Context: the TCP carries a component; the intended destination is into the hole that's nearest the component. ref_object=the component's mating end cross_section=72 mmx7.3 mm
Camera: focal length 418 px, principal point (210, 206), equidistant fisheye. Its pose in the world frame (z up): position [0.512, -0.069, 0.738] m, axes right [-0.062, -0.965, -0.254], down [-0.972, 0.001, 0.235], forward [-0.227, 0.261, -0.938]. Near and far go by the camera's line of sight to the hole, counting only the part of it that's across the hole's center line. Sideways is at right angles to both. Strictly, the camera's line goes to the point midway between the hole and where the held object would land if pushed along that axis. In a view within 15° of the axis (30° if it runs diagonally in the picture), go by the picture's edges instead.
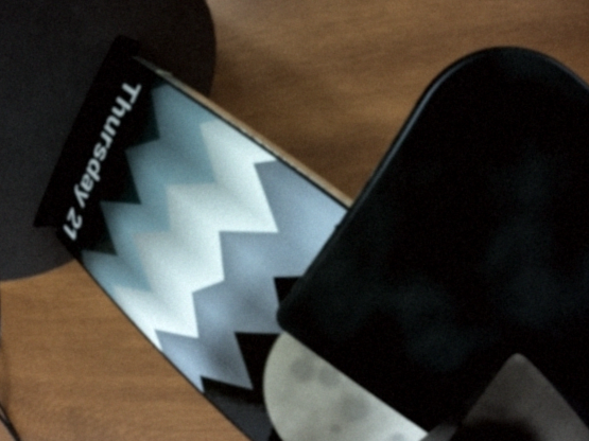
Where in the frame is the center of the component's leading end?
(86, 144)

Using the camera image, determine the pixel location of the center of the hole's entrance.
(80, 139)

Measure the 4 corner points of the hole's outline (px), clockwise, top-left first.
(117, 34), (141, 43), (55, 225), (31, 227)

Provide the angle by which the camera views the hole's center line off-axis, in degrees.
48

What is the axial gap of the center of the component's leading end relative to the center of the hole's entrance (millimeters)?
2

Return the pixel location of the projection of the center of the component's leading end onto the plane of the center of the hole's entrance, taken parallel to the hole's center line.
(83, 142)

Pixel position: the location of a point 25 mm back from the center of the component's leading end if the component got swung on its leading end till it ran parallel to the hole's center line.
(129, 186)

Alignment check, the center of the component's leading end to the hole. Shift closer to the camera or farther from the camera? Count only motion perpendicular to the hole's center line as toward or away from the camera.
Closer

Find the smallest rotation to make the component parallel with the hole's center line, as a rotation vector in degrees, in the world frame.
[1, -1, -1]

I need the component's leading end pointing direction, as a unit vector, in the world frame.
[0.53, 0.78, -0.34]

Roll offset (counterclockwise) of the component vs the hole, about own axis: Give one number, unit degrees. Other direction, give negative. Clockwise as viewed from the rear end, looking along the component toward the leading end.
2

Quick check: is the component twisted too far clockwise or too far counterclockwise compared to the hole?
counterclockwise

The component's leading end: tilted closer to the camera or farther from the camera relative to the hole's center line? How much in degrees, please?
1° farther

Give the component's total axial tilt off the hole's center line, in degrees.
1
